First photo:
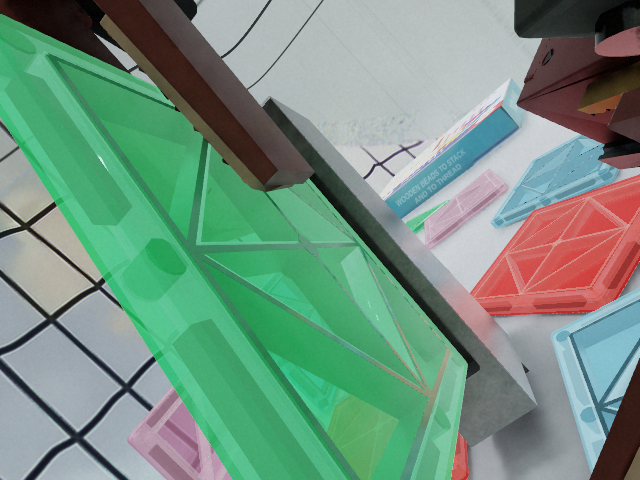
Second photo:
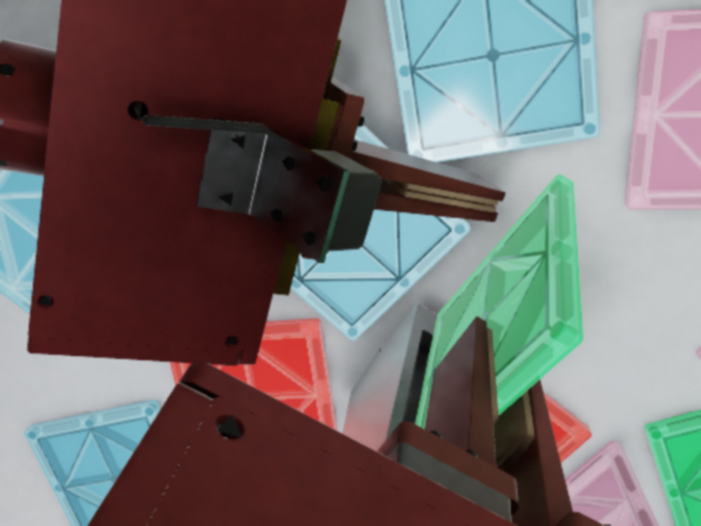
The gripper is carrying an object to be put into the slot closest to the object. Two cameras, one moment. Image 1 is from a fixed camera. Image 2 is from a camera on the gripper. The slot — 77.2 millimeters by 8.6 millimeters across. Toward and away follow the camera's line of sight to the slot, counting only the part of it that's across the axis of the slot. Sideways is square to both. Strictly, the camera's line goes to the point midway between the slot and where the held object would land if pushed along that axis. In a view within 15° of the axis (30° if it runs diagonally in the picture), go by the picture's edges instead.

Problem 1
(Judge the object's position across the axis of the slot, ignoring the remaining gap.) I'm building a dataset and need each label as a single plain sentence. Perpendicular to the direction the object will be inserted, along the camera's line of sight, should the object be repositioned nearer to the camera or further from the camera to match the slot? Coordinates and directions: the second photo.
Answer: It should be repositioned further from the camera.
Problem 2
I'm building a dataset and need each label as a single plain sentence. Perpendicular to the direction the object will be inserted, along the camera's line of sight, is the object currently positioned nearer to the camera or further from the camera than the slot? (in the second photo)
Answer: It is positioned nearer to the camera.
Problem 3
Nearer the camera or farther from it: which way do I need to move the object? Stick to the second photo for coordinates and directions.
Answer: Farther from it.
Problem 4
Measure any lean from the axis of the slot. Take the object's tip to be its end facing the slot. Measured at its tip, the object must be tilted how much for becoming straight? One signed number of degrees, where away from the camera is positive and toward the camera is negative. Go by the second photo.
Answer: -4°
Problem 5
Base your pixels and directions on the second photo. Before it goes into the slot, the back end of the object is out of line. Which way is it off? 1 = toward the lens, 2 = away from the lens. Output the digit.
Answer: 1
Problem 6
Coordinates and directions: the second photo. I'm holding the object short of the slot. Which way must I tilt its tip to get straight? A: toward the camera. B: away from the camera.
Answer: A
